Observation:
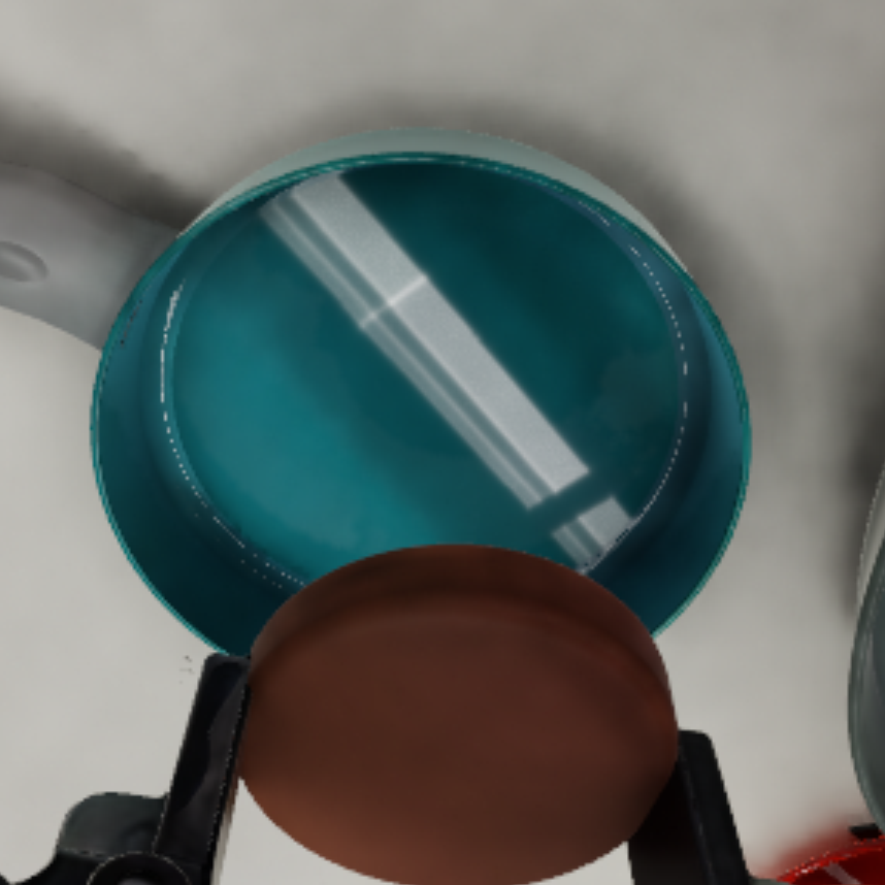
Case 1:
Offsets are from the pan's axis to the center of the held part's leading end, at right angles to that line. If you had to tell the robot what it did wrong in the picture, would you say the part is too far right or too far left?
I'd say it's too far right.
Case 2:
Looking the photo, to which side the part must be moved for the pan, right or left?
Left
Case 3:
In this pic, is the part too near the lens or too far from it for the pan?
Too far
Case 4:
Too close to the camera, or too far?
Too far.
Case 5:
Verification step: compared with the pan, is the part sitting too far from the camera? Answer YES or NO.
YES
